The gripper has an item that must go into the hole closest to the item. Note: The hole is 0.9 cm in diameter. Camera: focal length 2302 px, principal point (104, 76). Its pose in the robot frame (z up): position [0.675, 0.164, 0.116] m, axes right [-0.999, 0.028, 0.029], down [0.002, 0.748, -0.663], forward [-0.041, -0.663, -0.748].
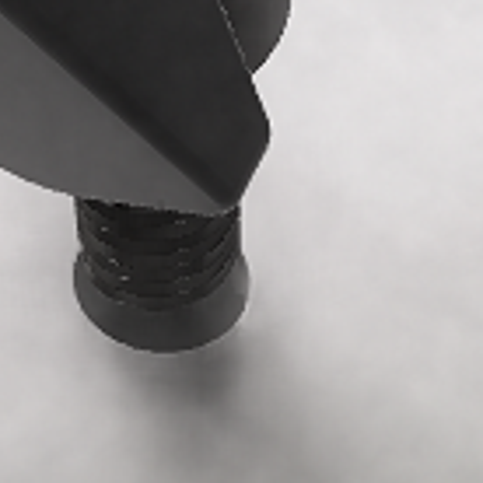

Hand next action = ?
Swing the item's upper end 4° right and 6° farther from the camera, pivoting on its lower end. Then push it straight in.
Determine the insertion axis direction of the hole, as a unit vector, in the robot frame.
[0.00, 0.00, -1.00]
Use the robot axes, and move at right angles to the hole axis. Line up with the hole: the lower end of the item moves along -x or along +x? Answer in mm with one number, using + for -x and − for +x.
0.3
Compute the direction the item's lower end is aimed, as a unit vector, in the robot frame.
[-0.09, -0.10, -0.99]
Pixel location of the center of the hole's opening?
(162, 277)
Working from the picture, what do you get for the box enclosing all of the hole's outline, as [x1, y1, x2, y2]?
[75, 209, 249, 349]
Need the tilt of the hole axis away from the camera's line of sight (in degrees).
37
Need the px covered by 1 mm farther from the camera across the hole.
15.6
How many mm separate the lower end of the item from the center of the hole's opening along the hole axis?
2.8 mm
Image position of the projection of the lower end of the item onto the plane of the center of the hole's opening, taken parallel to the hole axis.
(157, 277)
